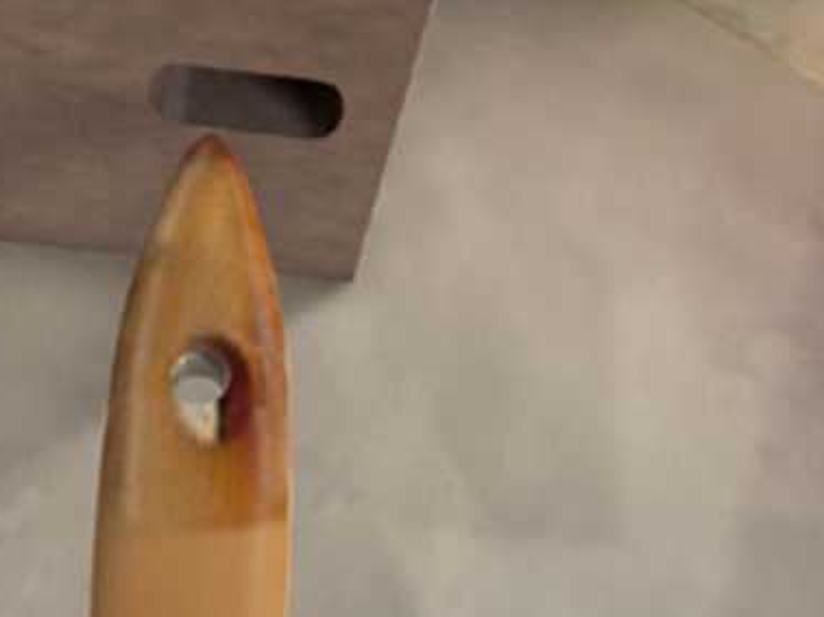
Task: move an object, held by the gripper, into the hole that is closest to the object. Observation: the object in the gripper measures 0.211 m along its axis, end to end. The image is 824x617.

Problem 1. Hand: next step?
Swing the object's rear end 4 degrees to the left, pivoting on its leading end. Move the object 3.7 mm to the right and 2.2 mm away from the viewer. Then push it straight in.
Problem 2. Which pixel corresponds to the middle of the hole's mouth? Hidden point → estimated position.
[245, 102]
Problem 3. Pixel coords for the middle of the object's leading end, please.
[211, 138]
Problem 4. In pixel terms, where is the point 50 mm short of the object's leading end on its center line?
[190, 560]
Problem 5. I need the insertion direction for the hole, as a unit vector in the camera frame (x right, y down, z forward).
[0.10, -0.82, 0.57]
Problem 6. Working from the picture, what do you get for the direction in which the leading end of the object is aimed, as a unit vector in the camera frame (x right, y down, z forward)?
[0.03, -0.83, 0.56]
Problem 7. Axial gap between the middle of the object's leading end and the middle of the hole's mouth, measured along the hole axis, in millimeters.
7.2 mm
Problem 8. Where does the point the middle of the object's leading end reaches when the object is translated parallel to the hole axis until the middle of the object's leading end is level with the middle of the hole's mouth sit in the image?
[217, 89]
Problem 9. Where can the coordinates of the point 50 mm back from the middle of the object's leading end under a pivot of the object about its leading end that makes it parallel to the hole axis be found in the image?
[153, 556]
